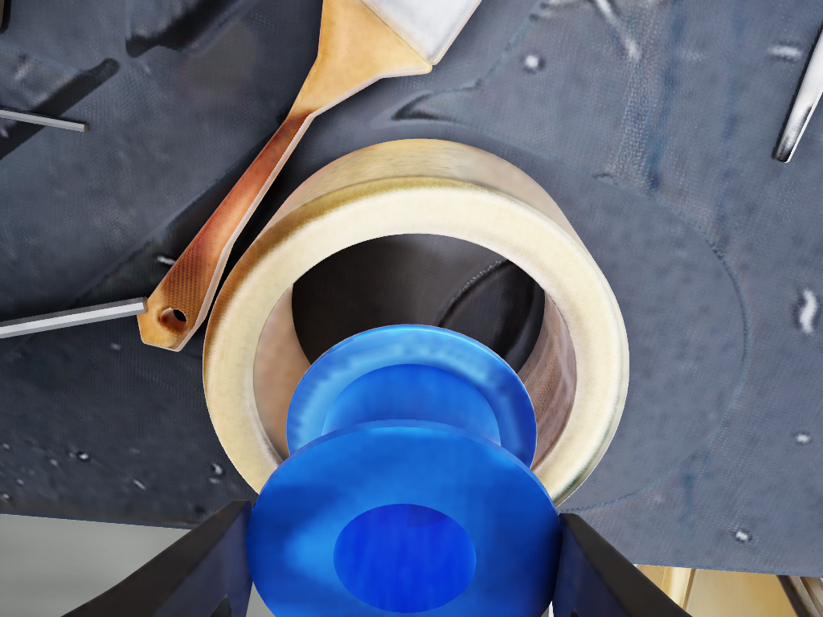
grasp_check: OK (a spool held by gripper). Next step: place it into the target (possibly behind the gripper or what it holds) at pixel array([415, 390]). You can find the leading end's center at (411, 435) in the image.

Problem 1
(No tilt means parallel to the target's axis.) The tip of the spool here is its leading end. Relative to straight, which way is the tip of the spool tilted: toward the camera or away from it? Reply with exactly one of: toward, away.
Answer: toward
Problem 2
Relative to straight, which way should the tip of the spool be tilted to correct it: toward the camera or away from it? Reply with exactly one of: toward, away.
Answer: away
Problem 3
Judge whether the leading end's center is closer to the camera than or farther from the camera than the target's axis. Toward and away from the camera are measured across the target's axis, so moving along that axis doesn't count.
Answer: closer
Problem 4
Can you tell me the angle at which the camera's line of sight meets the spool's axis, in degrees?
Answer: 35
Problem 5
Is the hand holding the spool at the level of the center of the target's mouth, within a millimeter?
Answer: no
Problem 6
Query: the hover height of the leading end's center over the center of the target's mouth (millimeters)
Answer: 29.0
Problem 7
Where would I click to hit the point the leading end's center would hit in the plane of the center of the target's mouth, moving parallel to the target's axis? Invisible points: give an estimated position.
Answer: (414, 368)
